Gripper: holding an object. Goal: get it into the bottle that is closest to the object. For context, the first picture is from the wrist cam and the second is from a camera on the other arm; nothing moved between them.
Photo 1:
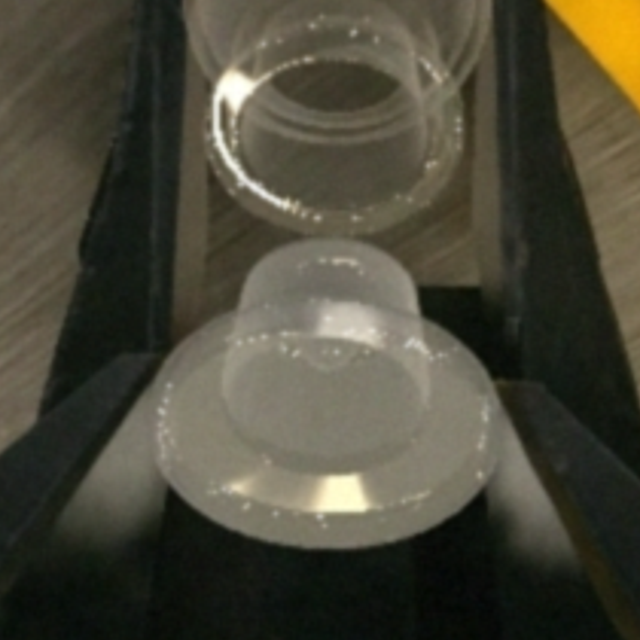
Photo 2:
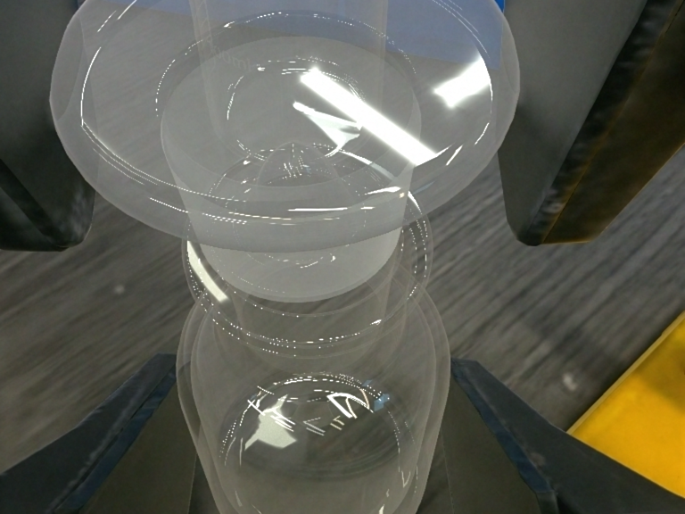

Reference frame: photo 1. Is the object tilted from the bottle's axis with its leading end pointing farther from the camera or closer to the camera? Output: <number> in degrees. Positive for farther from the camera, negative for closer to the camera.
1

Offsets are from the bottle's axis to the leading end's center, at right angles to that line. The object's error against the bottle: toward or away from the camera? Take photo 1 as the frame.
Away

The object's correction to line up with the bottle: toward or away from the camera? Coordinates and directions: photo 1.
Toward
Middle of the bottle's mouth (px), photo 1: (333, 141)
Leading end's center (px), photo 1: (329, 303)
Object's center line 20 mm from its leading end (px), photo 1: (324, 428)
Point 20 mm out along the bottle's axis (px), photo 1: (331, 246)
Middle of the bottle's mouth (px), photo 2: (307, 235)
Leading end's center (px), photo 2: (299, 217)
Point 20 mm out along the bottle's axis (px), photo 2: (301, 124)
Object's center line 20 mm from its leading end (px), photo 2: (286, 65)
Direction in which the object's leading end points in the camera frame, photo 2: [0.01, 0.60, 0.80]
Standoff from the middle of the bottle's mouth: 17.7 mm
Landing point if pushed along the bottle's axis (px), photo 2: (305, 308)
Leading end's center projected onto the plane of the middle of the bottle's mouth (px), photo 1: (331, 210)

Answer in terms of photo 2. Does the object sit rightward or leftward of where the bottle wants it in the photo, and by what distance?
Leftward, 0.8 mm

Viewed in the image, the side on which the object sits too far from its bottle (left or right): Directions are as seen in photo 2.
Left

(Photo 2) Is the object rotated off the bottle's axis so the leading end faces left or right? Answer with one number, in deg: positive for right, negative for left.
1
